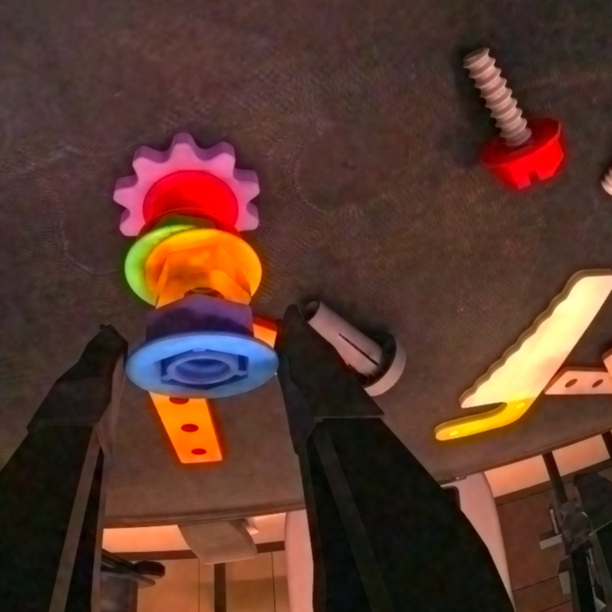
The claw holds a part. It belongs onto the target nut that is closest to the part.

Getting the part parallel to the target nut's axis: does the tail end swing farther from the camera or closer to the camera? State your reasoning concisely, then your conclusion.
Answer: If it were straight, the part would be seen about 49° from end-on
It's seen about 61° from end-on
Its tail end leans 61 - 49 = 12° farther from the camera, so its leading end points closer to the camera
Answer: closer
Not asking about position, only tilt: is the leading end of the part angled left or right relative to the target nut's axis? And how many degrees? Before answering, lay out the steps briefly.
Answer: Leading end at (200, 323)
10 mm back along its center line: (201, 362)
If it were straight, that would be at (200, 357)
The difference has a component of 1.4 px right
At about 4.43 px/mm, that's 1.4 / 4.43 = 0.3 mm
Its tail end leans asin(0.3 / 10) = 2° that way, so its leading end points left
Answer: 2 degrees left
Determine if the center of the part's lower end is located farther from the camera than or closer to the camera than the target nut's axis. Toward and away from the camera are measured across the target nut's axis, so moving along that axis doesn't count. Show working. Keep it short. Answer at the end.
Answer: Leading end at (200, 323), target nut at (202, 304)
Gap along the axis ≈ 15.3 mm
Pushed straight on, it lands at (200, 279)
Its miss has a component of 25.2 px closer to the camera
Scale that way ≈ 2.63 px/mm
Offset = 25.2 / 2.63 = 9.6 mm
Answer: closer
